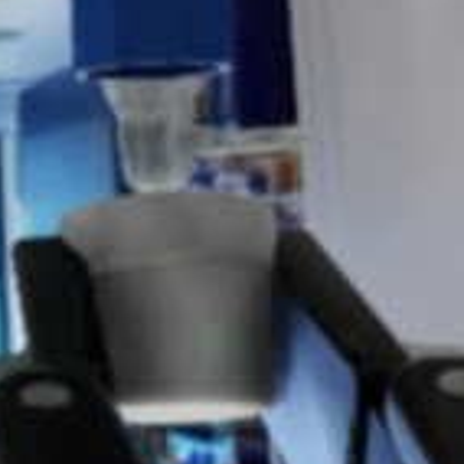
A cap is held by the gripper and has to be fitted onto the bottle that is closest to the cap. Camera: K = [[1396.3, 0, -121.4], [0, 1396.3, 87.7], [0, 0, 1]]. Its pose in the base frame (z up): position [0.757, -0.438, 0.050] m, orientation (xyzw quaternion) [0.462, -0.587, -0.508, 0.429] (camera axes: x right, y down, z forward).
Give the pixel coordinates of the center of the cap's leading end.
[163, 217]
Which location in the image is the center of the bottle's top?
[152, 72]
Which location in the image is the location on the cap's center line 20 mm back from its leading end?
[176, 387]
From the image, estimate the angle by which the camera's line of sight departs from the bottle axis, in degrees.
83.2°
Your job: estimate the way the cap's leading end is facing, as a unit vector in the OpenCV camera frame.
[-0.01, -0.94, 0.33]
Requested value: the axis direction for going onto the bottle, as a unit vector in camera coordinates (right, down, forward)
[-0.03, -0.99, 0.12]
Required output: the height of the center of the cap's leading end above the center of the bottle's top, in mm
18.1 mm
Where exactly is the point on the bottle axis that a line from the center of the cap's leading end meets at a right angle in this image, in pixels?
[160, 218]
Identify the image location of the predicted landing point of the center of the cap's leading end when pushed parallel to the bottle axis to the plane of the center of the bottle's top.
[154, 67]
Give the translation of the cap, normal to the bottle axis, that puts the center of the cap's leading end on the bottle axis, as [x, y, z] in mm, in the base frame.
[-5.2, 0.4, 0.0]
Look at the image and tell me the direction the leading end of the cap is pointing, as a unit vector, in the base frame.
[-0.22, 0.02, -0.97]
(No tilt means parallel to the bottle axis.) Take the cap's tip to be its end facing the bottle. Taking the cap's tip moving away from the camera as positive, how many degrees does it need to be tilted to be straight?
-13.0°
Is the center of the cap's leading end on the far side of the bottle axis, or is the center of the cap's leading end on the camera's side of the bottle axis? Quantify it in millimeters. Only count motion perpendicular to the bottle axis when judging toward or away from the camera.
Can't tell exactly from this view: probably between 12.0 mm to the camera's side and 3.0 mm to the far side. I'd look again from closer, or from another side.
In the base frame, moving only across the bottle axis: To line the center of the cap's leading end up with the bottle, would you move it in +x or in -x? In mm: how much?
Hard to tell from this view: probably between 14.0 mm -x and 1.0 mm +x. A closer look or another angle would help.
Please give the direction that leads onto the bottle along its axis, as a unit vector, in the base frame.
[0.00, 0.00, -1.00]
